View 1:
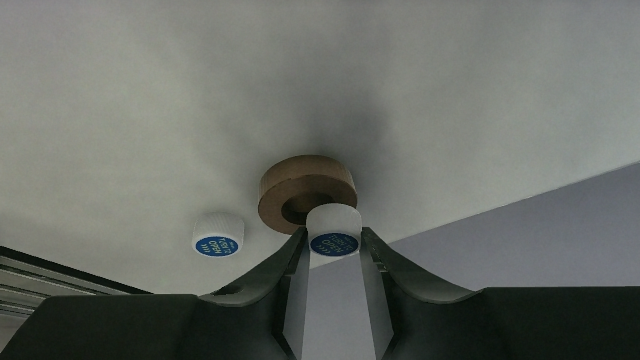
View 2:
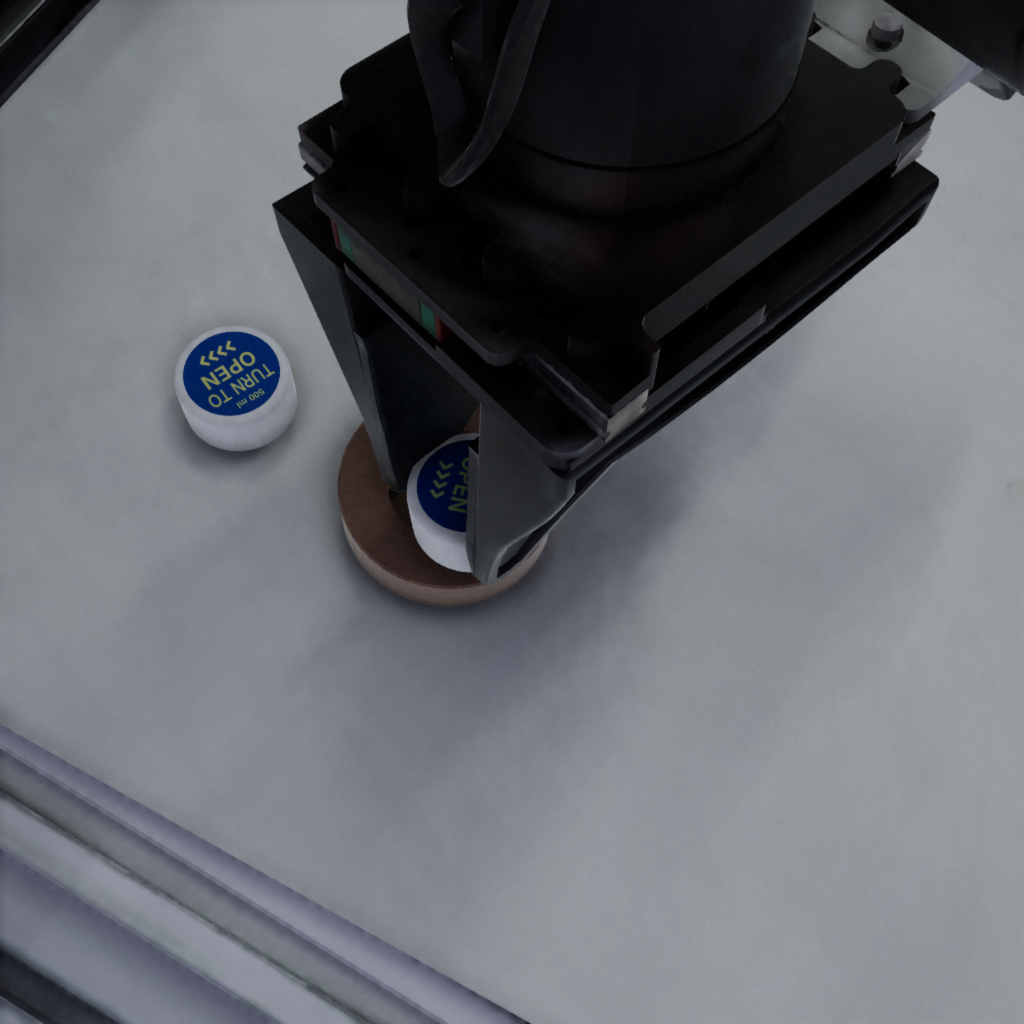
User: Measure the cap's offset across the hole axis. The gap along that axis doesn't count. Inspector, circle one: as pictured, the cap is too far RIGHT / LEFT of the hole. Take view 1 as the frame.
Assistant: Right

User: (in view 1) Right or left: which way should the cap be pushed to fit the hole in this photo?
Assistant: It should be pushed to the left.

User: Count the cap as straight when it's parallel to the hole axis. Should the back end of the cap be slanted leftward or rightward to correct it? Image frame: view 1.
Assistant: It should be slanted rightward.

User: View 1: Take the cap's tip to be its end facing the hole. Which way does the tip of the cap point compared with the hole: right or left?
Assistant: Right

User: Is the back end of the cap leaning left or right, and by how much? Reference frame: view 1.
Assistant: Left, 9°

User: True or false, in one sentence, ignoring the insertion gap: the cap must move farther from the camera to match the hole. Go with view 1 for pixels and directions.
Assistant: False, it must not move farther from the camera.

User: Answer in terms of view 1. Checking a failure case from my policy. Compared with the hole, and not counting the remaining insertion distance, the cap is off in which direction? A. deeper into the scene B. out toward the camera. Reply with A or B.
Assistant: A

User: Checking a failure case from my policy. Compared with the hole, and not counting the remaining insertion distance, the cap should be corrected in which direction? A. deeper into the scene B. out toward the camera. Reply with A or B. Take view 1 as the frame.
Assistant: B
